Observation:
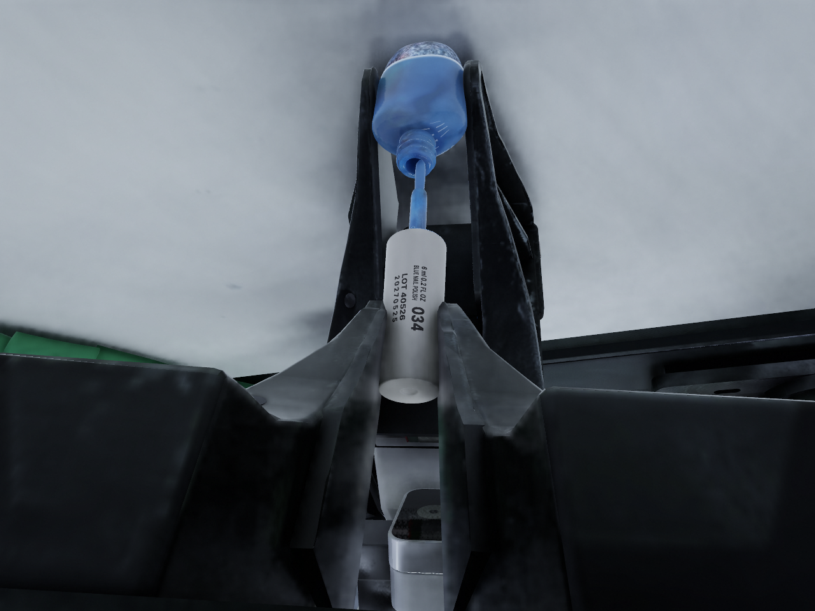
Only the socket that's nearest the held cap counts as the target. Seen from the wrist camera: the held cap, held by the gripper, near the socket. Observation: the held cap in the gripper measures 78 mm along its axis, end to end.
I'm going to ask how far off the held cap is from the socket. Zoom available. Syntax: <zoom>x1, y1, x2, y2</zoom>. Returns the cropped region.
<zoom>360, 150, 480, 270</zoom>
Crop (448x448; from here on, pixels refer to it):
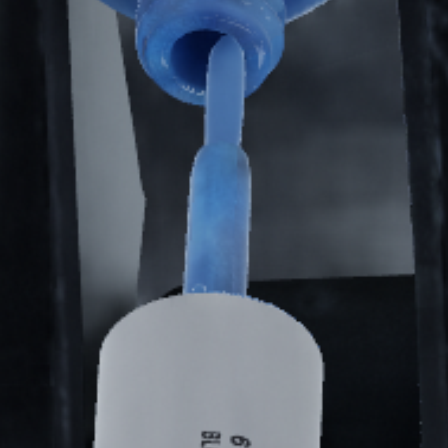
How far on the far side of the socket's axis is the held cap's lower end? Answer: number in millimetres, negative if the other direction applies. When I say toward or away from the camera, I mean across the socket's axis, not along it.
-2
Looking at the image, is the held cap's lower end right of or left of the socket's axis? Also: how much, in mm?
2 mm right
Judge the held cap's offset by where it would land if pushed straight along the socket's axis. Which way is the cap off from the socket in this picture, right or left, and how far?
Right, 2 mm
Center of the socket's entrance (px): (207, 60)
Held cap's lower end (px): (227, 41)
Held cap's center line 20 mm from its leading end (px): (218, 221)
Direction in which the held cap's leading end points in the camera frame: [0.05, -0.84, 0.54]
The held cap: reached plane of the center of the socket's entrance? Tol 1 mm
Yes
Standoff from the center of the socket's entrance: 0 mm
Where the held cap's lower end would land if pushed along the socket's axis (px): (228, 39)
